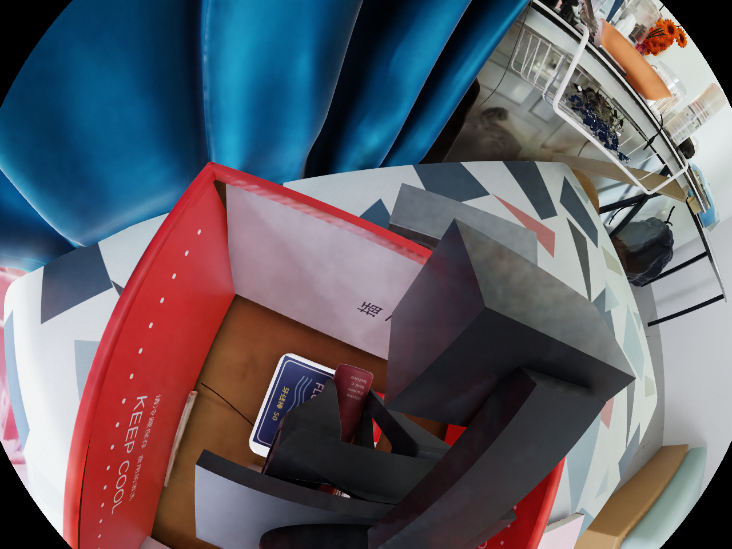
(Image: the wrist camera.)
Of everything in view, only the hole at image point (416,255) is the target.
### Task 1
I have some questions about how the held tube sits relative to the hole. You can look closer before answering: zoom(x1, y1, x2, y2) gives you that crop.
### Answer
zoom(250, 210, 500, 460)
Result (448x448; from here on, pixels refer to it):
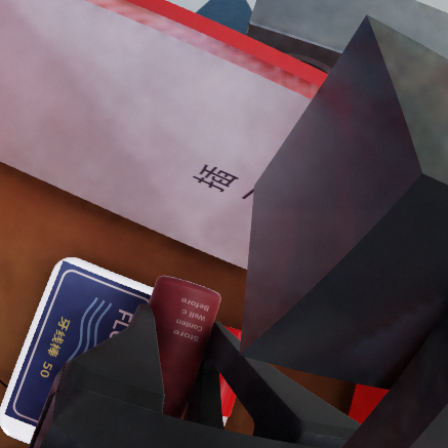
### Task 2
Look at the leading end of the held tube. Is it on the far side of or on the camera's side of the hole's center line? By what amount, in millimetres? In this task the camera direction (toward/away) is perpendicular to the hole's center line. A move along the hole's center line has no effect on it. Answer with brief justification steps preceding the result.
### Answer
Leading end at [190, 284], hole at [297, 80]
Gap along the axis ≈ 75.7 mm
Pushed straight in, it lands at [251, 93]
Its miss has a component of 24.9 px away from the camera
Scale that way ≈ 1.36 px/mm
Offset = 24.9 / 1.36 = 18.3 mm
Answer: Far side, 18.3 mm
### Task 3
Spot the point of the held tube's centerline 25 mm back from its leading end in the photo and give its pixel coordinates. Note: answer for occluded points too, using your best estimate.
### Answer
[167, 354]
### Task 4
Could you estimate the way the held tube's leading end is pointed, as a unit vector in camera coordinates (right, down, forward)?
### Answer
[0.30, -0.86, 0.41]
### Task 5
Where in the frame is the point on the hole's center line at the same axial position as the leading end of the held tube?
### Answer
[238, 292]
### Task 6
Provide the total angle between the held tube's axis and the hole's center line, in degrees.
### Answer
1 deg
